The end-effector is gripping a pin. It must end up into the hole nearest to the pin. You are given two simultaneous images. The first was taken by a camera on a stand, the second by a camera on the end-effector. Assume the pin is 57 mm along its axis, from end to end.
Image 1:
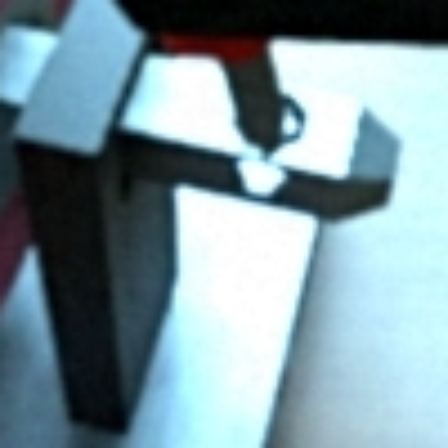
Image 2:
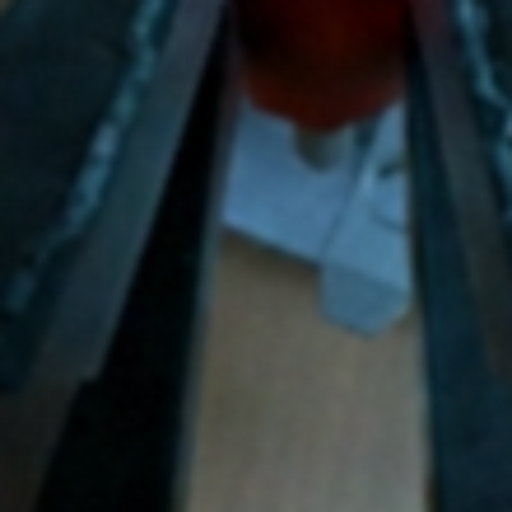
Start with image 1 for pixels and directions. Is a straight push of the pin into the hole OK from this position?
No. Tilt the pin's top 10.6° right, pivoting on its leading end. Move the pin 8.8 mm away from the camera. Then slide it straight in.
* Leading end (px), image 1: [270, 149]
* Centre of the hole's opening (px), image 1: [269, 120]
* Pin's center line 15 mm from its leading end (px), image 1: [249, 72]
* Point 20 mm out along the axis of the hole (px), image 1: [277, 16]
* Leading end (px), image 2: [322, 163]
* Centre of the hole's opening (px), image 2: [405, 190]
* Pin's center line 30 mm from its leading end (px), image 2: [323, 35]
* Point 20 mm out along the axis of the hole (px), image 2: [416, 157]
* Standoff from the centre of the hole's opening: 7.8 mm
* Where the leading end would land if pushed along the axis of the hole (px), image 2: [322, 176]
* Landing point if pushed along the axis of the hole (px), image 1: [267, 186]
